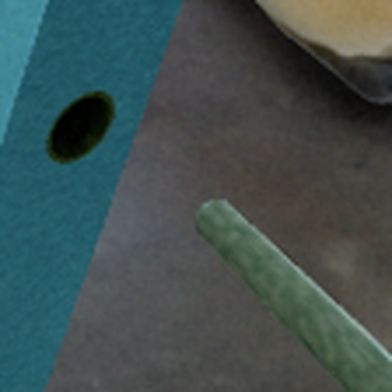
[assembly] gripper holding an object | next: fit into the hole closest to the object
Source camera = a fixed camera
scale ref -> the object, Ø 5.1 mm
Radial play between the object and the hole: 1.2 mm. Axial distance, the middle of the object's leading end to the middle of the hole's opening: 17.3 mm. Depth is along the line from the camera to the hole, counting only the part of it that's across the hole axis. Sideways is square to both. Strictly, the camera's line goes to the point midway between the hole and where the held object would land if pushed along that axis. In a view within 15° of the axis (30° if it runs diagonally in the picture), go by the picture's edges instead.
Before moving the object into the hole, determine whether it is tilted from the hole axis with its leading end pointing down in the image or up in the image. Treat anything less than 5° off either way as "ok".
ok

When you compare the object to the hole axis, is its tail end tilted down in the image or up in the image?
Down

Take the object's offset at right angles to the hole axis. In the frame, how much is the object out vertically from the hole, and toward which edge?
2.1 mm, toward the top edge

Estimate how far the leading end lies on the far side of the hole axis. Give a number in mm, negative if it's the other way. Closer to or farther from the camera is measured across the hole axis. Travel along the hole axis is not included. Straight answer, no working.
0.1

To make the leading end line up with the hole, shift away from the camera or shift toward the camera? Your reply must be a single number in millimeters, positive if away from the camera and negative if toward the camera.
-0.1
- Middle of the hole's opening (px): (81, 127)
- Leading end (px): (204, 210)
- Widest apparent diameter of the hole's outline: 74 px
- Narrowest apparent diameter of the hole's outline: 42 px
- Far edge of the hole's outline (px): (97, 141)
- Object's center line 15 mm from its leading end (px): (304, 309)
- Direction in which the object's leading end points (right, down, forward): [-0.61, -0.52, 0.60]
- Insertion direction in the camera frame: [-0.63, -0.48, 0.61]
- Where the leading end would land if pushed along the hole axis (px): (95, 111)
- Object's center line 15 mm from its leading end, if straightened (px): (308, 302)
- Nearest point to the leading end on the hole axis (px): (189, 226)
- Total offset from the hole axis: 2.1 mm
